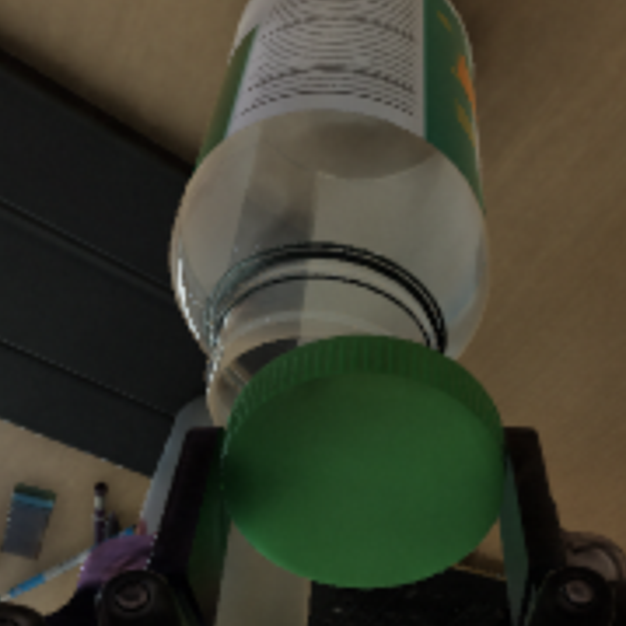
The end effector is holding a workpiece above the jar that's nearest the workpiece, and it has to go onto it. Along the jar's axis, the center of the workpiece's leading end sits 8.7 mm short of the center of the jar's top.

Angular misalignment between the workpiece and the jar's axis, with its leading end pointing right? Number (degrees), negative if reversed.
0.0

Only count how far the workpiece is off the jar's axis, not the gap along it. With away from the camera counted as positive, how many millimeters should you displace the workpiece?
-2.8 mm

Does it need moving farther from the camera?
No.

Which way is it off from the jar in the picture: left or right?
Right

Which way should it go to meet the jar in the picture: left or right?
Left

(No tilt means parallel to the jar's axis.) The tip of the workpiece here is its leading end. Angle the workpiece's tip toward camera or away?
toward

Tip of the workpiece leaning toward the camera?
No
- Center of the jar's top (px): (318, 412)
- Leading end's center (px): (366, 455)
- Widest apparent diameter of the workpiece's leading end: 280 px
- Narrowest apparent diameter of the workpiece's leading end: 219 px
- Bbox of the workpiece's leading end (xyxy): [225, 334, 505, 553]
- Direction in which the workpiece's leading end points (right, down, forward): [-0.03, -0.58, 0.81]
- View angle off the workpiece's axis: 38.5°
